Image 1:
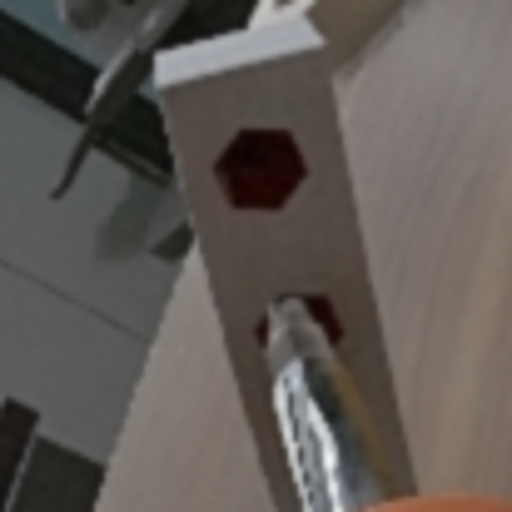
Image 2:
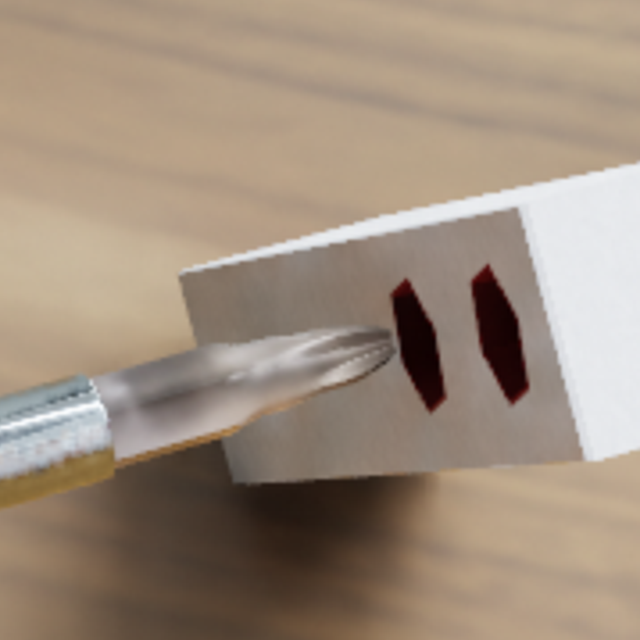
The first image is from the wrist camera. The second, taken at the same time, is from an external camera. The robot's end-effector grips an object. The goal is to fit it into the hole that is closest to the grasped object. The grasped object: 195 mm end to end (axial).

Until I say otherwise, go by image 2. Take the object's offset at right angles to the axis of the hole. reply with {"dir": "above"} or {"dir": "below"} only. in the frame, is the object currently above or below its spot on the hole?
{"dir": "above"}
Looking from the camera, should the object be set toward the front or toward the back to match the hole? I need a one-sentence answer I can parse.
It should be set toward the back.
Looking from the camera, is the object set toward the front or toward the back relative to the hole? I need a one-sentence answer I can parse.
It is set toward the front.
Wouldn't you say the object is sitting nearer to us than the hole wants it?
Yes
